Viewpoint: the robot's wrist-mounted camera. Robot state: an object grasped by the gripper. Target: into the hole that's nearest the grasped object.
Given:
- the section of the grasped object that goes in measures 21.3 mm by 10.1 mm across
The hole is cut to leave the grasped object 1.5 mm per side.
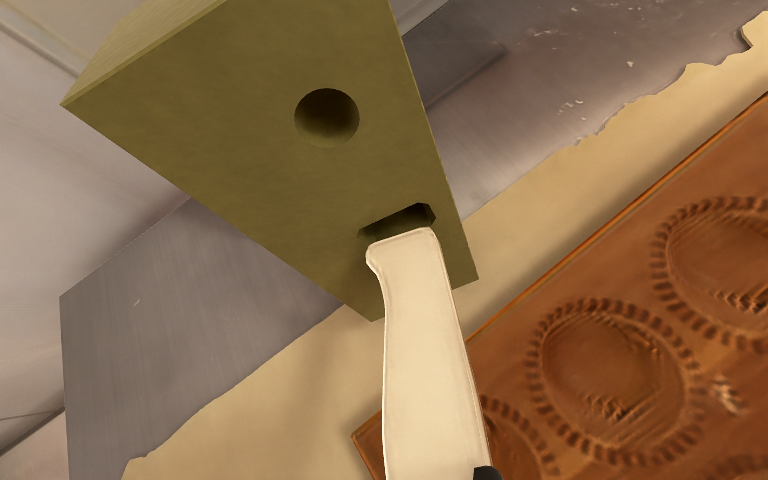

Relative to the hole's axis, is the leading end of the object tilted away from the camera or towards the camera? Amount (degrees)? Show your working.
If it were straight, the object would be seen about 55° from end-on
It's seen about 48° from end-on
Its back end leans 55 - 48 = 7° towards the camera, so its leading end points away from the camera
So: away, 7°
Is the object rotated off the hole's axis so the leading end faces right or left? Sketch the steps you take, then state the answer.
Leading end at [402, 240]
50 mm back along its center line: [426, 435]
If it were straight, that would be at [467, 431]
The difference has a component of 38.8 px left
At about 5.07 px/mm, that's 38.8 / 5.07 = 7.7 mm
Its back end leans asin(7.7 / 50) = 9° that way, so its leading end points right
So: right
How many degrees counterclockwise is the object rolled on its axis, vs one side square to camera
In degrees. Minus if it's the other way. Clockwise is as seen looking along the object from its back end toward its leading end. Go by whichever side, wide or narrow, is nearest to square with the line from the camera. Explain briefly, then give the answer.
Across its leading end, its midline runs from [372, 250] to [433, 230]
Square to the camera, that would run from [369, 244] to [435, 236]
So it's rolled about 15° counterclockwise
So: 15
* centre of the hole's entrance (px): [396, 227]
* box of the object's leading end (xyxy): [369, 223, 435, 255]
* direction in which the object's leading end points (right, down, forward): [-0.06, -0.74, 0.67]
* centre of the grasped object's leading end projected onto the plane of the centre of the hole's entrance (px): [397, 226]
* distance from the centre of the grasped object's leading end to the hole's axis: 0.3 mm
